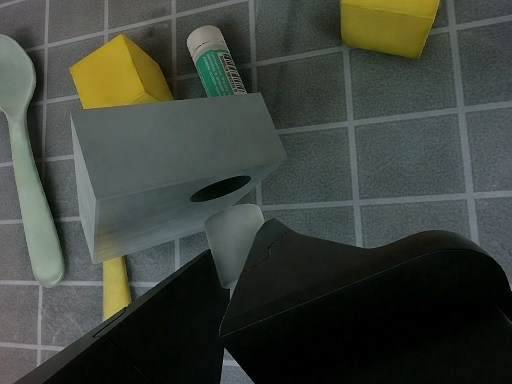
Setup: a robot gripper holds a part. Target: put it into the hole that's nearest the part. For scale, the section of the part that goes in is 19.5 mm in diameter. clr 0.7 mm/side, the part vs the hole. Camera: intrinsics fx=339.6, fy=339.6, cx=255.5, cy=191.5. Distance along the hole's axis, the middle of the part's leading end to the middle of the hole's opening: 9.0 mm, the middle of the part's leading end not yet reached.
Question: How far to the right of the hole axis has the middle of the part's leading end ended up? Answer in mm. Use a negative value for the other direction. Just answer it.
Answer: +0.3
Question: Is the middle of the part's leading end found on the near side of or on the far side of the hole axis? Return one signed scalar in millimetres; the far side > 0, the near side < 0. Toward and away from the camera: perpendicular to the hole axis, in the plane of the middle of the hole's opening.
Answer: +4.5
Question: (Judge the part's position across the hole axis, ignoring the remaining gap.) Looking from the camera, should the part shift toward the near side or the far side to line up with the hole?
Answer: Near side
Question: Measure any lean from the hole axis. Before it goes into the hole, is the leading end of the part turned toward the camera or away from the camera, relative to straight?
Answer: away
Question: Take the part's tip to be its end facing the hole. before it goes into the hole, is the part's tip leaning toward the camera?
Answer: no
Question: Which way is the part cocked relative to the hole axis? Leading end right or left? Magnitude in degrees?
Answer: 3 degrees right
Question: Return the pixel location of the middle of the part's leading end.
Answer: x=231, y=216
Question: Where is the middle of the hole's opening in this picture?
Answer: x=220, y=189
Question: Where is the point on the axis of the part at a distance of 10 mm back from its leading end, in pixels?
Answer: x=240, y=245
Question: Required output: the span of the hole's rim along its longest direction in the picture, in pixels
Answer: 65
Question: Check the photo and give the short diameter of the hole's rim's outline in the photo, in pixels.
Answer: 15
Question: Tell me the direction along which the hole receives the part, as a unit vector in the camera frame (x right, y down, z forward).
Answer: [-0.36, -0.91, 0.19]
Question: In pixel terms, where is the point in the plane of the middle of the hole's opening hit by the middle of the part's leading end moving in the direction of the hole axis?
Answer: x=222, y=192
